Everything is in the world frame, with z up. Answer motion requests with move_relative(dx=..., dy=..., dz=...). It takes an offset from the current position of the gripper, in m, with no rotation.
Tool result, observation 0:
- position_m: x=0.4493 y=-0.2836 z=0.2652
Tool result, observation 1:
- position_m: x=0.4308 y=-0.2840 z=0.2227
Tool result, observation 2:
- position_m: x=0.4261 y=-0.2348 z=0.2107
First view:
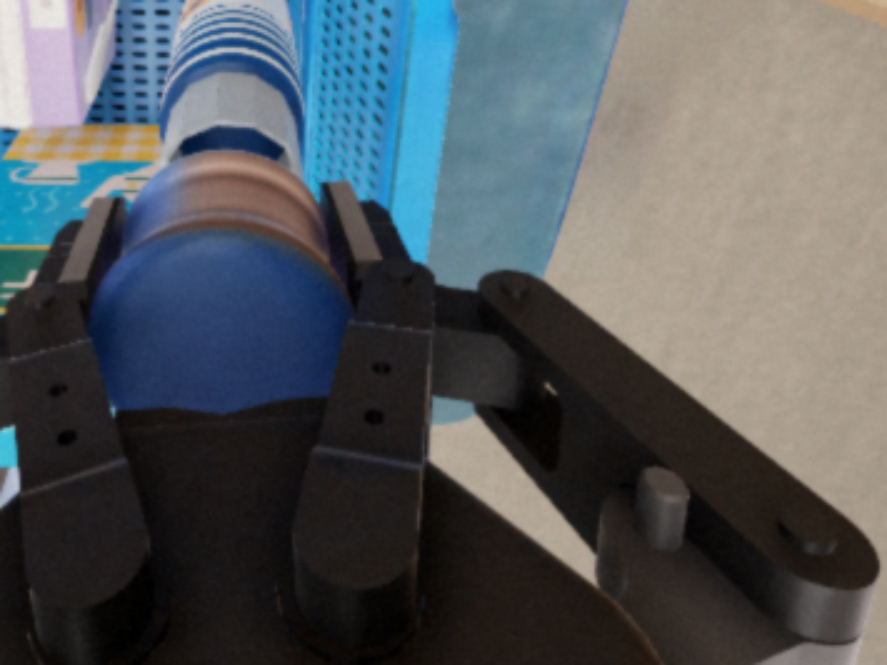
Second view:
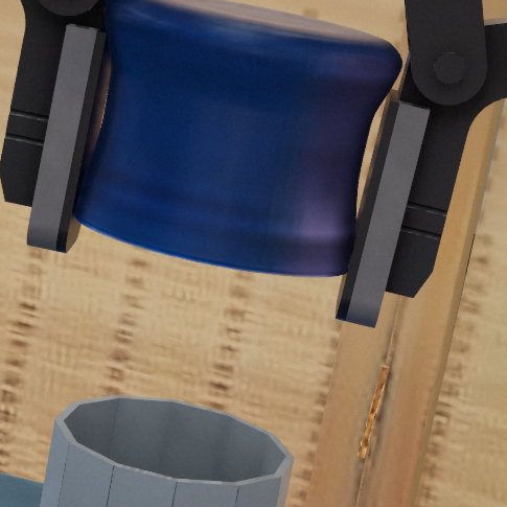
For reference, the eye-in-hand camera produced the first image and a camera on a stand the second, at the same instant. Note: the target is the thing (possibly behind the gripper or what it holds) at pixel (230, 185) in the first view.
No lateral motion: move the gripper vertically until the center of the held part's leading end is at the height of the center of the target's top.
move_relative(dx=0.0000, dy=0.0000, dz=-0.0337)
